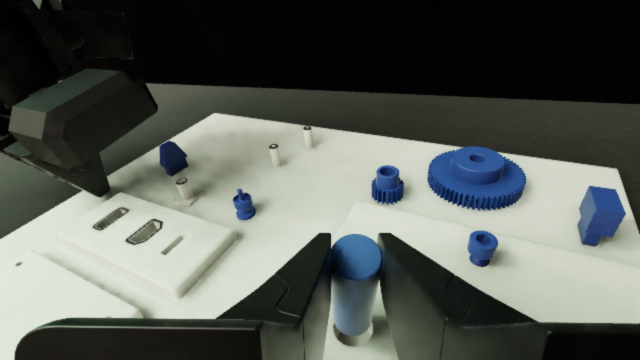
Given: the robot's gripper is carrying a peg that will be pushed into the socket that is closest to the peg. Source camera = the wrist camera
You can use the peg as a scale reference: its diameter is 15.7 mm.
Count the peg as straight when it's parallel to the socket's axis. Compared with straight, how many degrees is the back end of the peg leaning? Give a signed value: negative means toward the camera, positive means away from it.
-12°
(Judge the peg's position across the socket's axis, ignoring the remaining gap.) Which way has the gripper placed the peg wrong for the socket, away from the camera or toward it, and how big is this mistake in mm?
Toward the camera, 2 mm.
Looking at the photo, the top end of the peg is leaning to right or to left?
right
